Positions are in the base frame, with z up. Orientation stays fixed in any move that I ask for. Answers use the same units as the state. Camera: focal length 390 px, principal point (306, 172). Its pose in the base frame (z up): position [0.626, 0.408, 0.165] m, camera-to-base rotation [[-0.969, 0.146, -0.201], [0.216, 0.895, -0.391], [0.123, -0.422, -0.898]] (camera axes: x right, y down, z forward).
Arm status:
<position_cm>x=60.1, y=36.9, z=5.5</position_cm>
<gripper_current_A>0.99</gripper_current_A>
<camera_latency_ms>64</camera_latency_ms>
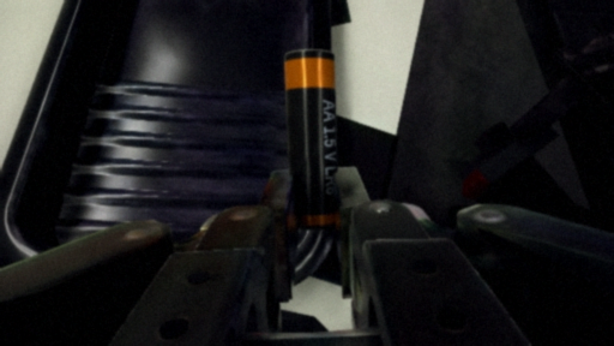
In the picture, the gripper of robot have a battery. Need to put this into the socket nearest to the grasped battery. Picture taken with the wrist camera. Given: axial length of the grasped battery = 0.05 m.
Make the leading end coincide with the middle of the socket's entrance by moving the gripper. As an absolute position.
x=61.1, y=39.5, z=3.8
